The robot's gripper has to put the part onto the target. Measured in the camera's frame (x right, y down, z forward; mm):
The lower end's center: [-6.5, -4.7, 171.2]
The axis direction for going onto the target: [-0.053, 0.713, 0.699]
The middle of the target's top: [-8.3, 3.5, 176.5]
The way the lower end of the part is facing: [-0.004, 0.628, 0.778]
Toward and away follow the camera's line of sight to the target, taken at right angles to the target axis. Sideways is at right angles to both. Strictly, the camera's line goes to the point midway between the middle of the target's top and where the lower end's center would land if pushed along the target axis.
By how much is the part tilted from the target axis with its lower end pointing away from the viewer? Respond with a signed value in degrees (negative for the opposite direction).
+6.6
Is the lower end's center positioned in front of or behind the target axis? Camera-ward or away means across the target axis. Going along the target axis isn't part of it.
behind
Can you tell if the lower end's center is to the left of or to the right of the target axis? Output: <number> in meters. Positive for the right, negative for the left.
+0.0013
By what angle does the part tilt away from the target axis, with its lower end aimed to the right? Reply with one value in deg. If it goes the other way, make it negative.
+2.8
